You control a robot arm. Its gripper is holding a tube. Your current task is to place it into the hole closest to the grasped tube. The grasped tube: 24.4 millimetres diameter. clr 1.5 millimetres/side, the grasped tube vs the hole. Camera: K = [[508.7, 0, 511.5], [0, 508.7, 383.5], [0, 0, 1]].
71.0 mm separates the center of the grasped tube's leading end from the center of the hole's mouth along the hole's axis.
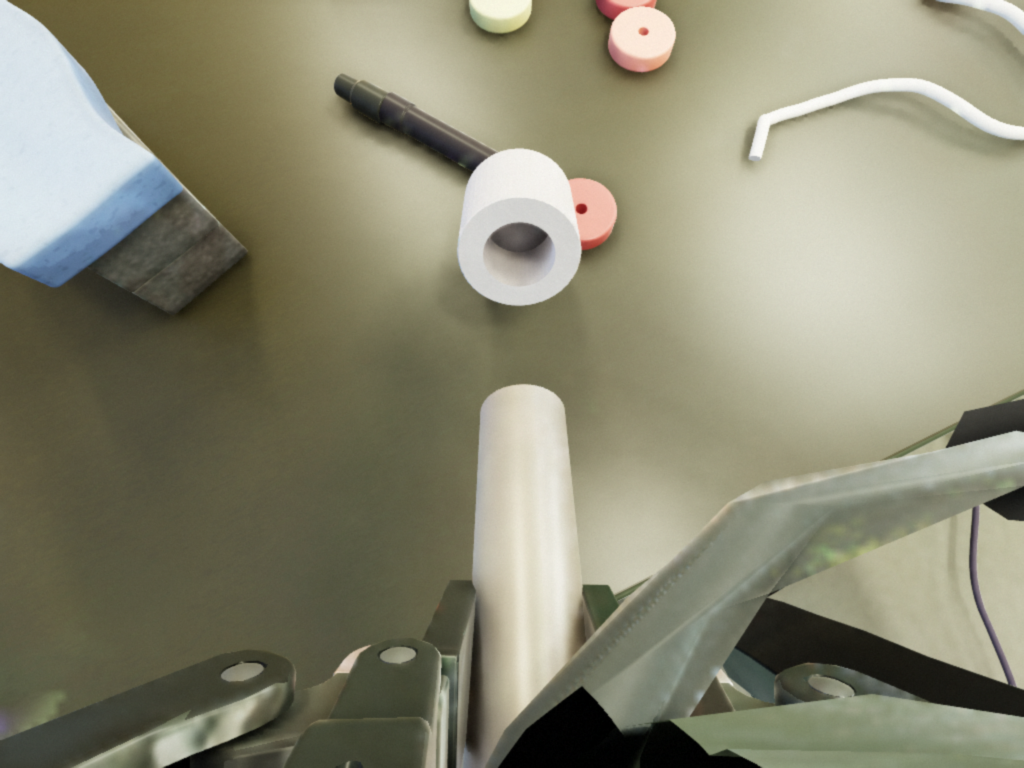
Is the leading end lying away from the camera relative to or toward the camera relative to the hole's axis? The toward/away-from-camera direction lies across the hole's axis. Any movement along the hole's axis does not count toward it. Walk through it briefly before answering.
Leading end at [522, 413], hole at [519, 256]
Gap along the axis ≈ 71.0 mm
Pushed straight in, it lands at [519, 276]
Its miss has a component of 20.2 px away from the camera
Scale that way ≈ 2.27 px/mm
Offset = 20.2 / 2.27 = 8.9 mm
So: Away
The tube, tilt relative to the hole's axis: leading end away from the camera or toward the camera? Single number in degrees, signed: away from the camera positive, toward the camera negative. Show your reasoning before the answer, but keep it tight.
If it were straight, the tube would be seen about 48° from end-on
It's seen about 49° from end-on
Its back end leans 49 - 48 = 1° away from the camera, so its leading end points toward the camera
So: -1
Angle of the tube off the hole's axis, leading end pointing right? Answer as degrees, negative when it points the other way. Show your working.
Leading end at [522, 413]
50 mm back along its center line: [526, 583]
If it were straight, that would be at [526, 582]
The difference has a component of 0.6 px right
At about 4.51 px/mm, that's 0.6 / 4.51 = 0.1 mm
Its back end leans asin(0.1 / 50) = 0° that way
So: 0
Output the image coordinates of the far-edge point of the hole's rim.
[519, 286]
